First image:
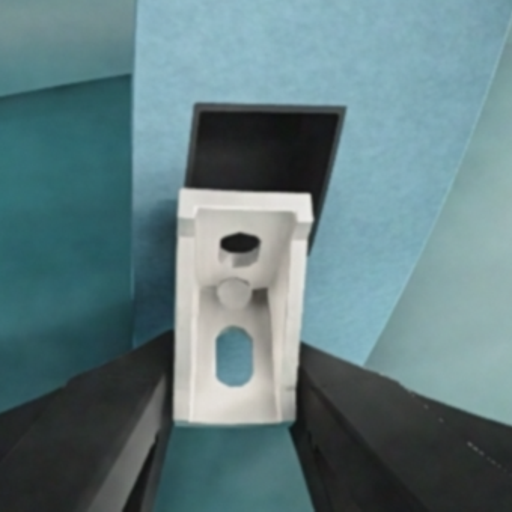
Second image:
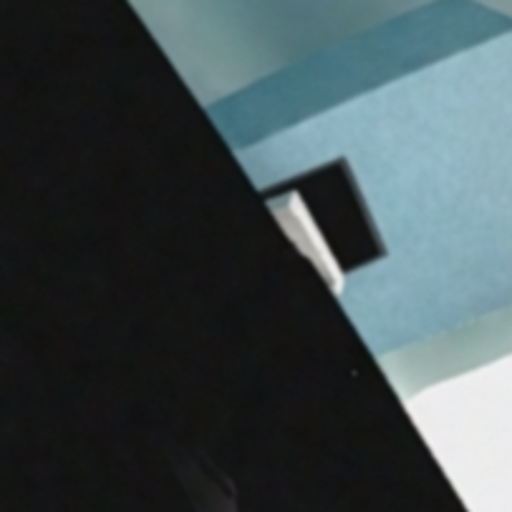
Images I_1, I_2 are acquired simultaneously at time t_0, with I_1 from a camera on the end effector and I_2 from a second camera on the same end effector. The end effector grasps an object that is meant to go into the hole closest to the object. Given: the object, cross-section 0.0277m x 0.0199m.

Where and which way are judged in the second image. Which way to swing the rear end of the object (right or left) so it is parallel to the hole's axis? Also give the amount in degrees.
14° right
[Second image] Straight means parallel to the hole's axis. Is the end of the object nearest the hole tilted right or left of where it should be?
right
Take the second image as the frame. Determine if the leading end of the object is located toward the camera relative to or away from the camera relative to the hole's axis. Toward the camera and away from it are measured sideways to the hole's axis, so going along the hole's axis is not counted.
Toward
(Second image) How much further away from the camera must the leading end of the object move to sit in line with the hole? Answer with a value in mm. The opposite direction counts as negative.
1.3
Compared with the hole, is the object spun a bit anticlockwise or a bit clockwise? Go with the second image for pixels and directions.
anticlockwise
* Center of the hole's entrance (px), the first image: (257, 191)
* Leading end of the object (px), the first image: (237, 242)
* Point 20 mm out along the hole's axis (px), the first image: (283, 283)
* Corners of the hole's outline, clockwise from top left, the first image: (195, 110), (343, 113), (305, 251), (182, 255)
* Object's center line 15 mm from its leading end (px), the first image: (238, 327)
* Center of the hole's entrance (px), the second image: (285, 243)
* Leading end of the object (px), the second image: (251, 259)
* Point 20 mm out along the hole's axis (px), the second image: (292, 314)
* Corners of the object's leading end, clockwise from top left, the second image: (161, 240), (293, 186), (345, 280), (216, 318)
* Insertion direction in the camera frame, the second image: [0.08, -0.59, 0.80]
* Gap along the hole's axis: 6.4 mm
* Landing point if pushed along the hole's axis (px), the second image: (250, 239)
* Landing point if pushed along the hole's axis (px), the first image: (232, 215)
